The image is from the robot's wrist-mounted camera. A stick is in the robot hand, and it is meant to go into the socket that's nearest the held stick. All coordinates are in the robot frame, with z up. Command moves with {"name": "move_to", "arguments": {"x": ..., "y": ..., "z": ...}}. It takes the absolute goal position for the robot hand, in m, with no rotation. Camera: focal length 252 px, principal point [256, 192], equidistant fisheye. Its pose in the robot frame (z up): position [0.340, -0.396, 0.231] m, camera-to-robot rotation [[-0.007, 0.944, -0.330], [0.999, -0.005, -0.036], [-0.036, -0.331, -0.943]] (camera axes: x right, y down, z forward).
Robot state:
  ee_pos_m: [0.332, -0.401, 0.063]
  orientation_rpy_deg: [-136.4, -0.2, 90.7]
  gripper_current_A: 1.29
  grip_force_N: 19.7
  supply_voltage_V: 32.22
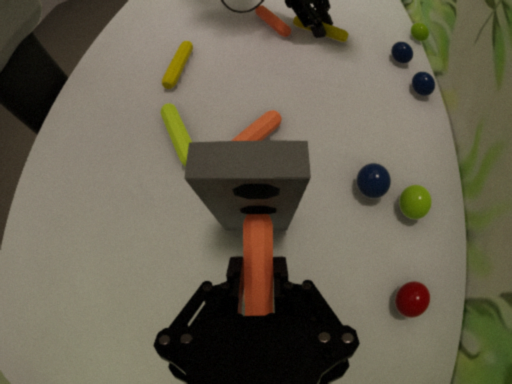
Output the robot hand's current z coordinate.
0.063 m
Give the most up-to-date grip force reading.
19.7 N
